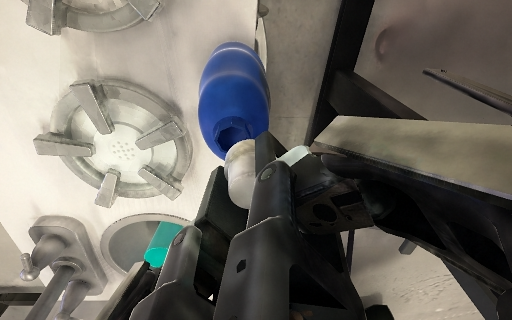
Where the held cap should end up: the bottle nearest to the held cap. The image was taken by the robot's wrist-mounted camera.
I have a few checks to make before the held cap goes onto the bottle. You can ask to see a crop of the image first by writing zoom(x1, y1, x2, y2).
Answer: zoom(170, 80, 310, 220)
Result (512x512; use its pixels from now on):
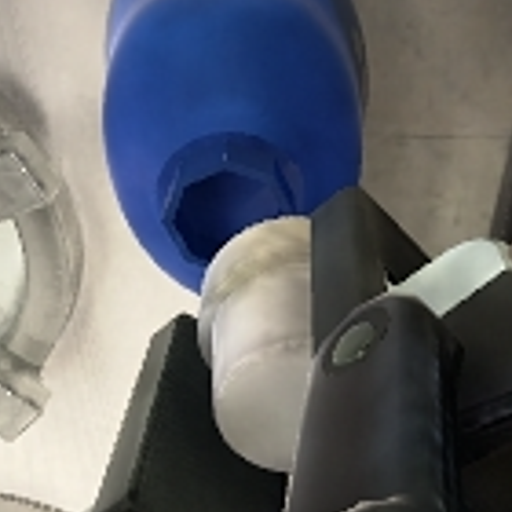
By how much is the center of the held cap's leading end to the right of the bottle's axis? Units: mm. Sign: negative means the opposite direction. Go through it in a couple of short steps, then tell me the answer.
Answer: Leading end at (295, 298), bottle at (228, 220)
Gap along the axis ≈ 19.1 mm
Pushed straight on, it lands at (292, 226)
Its miss has a component of 63.7 px to the right
Scale that way ≈ 6.74 px/mm
Offset = 63.7 / 6.74 = 9.5 mm
Final answer: 9.5
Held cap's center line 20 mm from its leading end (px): (299, 394)
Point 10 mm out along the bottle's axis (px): (226, 255)
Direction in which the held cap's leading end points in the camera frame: [-0.04, -0.54, 0.84]
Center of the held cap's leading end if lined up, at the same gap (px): (223, 292)
